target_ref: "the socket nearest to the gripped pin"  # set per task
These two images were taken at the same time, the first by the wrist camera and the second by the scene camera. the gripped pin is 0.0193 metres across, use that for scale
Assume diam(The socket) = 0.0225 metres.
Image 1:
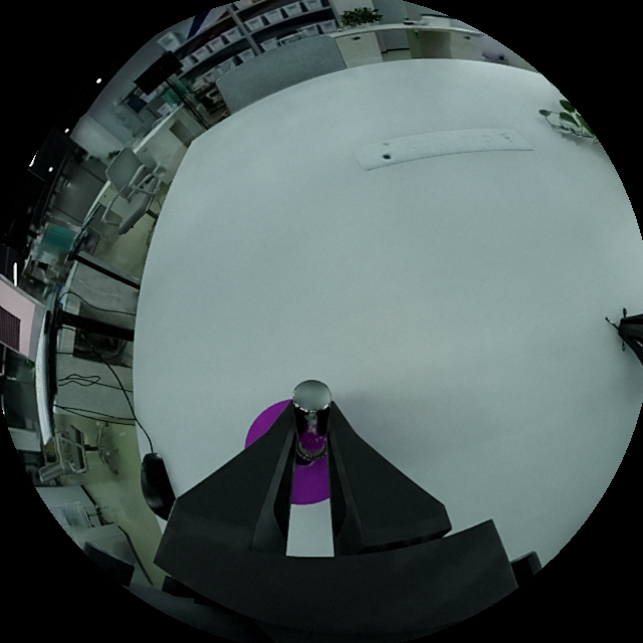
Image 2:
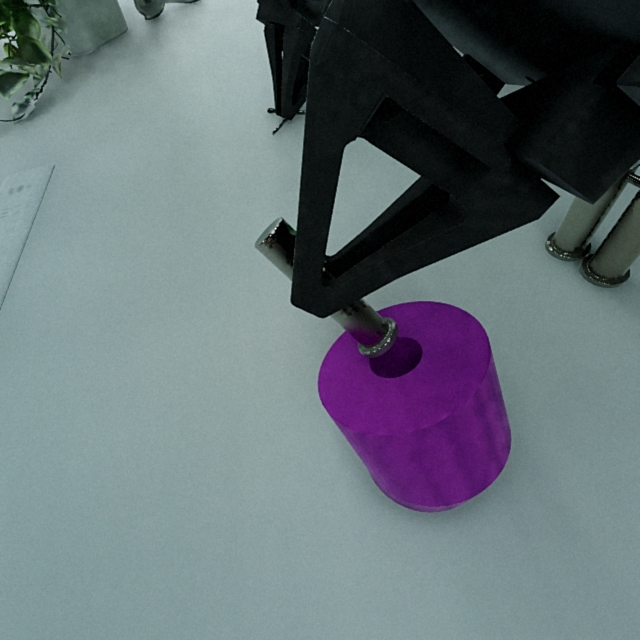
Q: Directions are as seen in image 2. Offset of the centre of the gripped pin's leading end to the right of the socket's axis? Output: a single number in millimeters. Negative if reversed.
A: -2.5
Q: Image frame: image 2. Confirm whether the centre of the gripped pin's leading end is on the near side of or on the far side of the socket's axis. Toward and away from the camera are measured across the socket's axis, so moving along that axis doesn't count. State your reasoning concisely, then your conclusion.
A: Leading end at (380, 339), socket at (395, 356)
Gap along the axis ≈ 4.8 mm
Pushed straight in, it lands at (384, 347)
Its miss has a component of 12.9 px to the far side
Scale that way ≈ 1.61 px/mm
Offset = 12.9 / 1.61 = 8.0 mm
Answer: Far side
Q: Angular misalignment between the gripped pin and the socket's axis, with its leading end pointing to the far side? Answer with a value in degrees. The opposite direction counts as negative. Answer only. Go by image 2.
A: -4
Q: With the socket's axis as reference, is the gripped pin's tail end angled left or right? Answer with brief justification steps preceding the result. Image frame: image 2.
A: Leading end at (380, 339)
50 mm back along its center line: (297, 259)
If it were straight, that would be at (331, 239)
The difference has a component of 41.1 px left
At about 2.81 px/mm, that's 41.1 / 2.81 = 14.6 mm
Its tail end leans asin(14.6 / 50) = 17° that way, so its leading end points right
Answer: Left
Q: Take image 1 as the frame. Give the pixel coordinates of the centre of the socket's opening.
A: (299, 452)
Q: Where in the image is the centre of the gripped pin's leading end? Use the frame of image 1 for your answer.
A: (311, 446)
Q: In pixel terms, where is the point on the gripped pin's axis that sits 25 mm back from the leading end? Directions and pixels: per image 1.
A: (311, 432)
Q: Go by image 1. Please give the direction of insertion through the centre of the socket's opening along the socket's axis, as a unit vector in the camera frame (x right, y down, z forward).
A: [-0.02, 0.52, 0.85]
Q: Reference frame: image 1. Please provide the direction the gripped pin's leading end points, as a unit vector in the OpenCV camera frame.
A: [-0.04, 0.75, 0.66]
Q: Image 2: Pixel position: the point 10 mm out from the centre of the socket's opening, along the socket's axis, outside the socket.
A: (387, 339)
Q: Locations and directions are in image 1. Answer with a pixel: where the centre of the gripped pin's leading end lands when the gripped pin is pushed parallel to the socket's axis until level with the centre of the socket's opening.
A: (311, 446)
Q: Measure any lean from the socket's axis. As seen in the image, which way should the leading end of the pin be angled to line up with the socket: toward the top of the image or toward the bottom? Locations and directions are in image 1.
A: top
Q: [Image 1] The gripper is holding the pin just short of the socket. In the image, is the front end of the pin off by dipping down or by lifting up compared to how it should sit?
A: down
